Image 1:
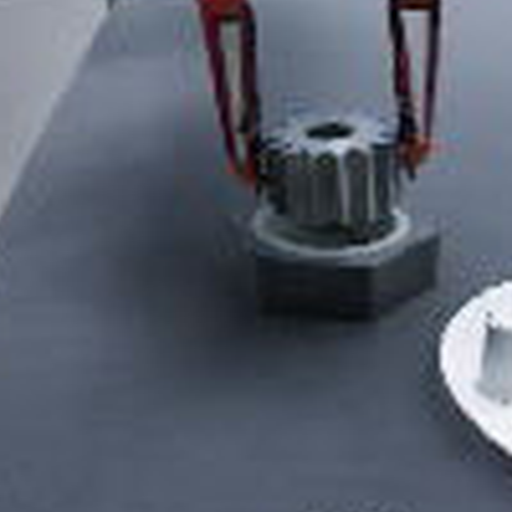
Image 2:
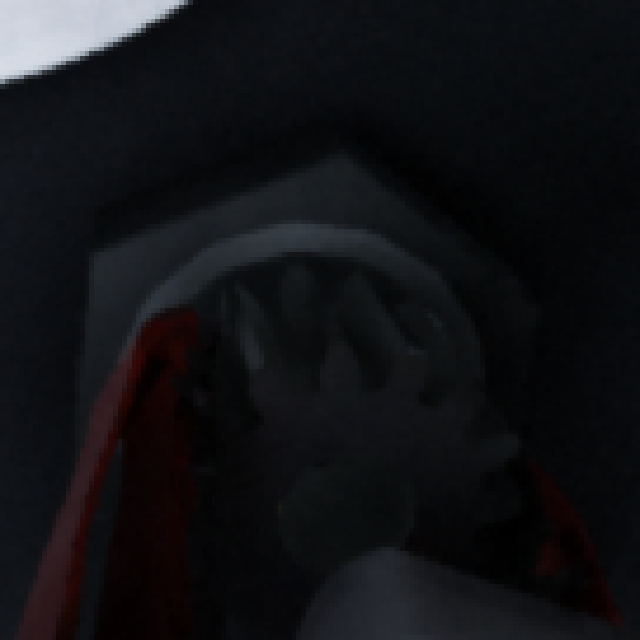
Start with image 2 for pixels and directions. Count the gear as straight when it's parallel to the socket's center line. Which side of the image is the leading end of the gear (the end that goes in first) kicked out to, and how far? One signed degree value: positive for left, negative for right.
3.3°
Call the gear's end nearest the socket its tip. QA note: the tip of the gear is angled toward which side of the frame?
Left
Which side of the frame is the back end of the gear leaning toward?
Right
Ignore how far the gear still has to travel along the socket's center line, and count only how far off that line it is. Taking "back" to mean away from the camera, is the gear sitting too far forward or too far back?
too far forward
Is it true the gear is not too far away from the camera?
Yes
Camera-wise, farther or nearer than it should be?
Nearer
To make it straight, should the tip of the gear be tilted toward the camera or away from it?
The tip should be tilted 2.7° away from the camera.
